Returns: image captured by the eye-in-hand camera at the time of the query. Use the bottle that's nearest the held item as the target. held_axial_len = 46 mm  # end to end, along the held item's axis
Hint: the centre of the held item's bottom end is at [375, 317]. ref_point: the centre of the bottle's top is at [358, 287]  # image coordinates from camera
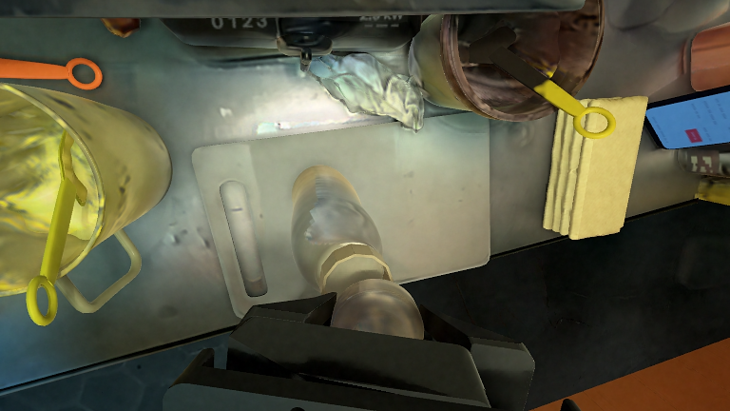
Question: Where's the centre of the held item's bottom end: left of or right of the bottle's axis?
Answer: Right
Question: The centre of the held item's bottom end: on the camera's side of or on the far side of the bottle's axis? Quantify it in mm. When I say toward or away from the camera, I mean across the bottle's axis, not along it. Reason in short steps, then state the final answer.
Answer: Leading end at [375, 317], bottle at [358, 287]
Gap along the axis ≈ 10.9 mm
Pushed straight on, it lands at [370, 305]
Its miss has a component of 21.2 px away from the camera
Scale that way ≈ 1.61 px/mm
Offset = 21.2 / 1.61 = 13.2 mm
=> 13.2 mm to the far side
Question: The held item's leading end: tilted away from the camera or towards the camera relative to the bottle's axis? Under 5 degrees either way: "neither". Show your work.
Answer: Leading end at [375, 317]
10 mm back along its center line: [375, 326]
If it were straight, that would be at [380, 328]
The difference has a component of 3.5 px towards the camera
At about 1.72 px/mm, that's 3.5 / 1.72 = 2.0 mm
Its tail end leans asin(2.0 / 10) = 12° that way, so its leading end points away from the camera
=> Away
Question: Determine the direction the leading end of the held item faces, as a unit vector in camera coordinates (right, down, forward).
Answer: [0.05, -0.15, 0.99]
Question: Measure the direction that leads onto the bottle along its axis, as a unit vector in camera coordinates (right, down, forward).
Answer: [-0.21, -0.26, 0.94]
